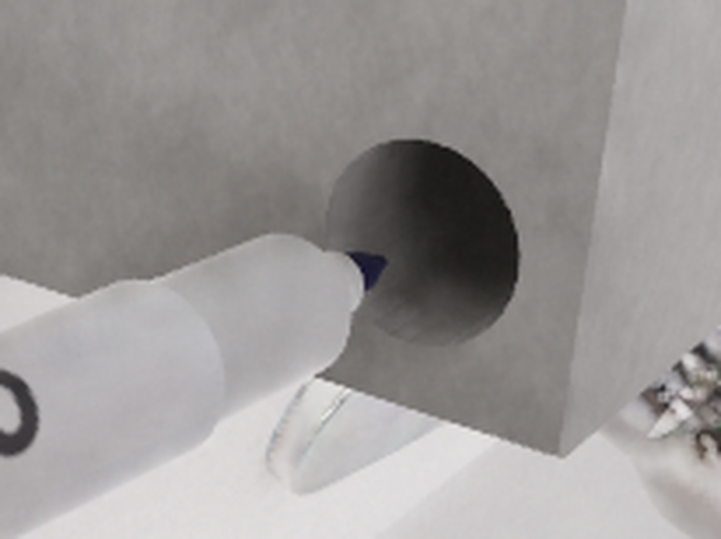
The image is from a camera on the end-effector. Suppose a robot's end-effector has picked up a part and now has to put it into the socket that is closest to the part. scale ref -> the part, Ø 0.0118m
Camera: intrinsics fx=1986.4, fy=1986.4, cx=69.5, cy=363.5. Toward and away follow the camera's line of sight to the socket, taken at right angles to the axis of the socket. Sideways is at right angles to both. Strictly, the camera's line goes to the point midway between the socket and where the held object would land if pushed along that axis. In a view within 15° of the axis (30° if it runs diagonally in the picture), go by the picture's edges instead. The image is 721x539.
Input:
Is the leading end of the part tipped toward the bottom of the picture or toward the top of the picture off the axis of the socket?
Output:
Down

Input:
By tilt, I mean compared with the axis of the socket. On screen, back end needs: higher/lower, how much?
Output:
Lower, 3°

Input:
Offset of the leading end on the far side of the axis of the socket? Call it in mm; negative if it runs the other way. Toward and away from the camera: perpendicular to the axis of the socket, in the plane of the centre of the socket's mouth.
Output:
-1.8

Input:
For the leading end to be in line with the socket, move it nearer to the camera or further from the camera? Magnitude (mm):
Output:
Further, 1.8 mm

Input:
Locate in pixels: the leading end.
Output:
(383, 260)

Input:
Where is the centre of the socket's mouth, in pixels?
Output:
(419, 244)

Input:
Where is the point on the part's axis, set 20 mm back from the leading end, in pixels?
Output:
(235, 328)

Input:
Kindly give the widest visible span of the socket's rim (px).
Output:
217 px

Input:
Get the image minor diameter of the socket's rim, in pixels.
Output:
184 px

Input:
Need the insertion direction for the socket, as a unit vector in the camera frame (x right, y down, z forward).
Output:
[0.60, -0.33, 0.73]

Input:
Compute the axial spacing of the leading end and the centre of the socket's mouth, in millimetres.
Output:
8.1 mm

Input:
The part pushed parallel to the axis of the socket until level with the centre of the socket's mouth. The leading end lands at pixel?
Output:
(434, 230)

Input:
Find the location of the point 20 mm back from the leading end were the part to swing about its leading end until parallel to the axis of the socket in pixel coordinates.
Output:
(239, 346)

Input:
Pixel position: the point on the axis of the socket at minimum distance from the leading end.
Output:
(368, 274)
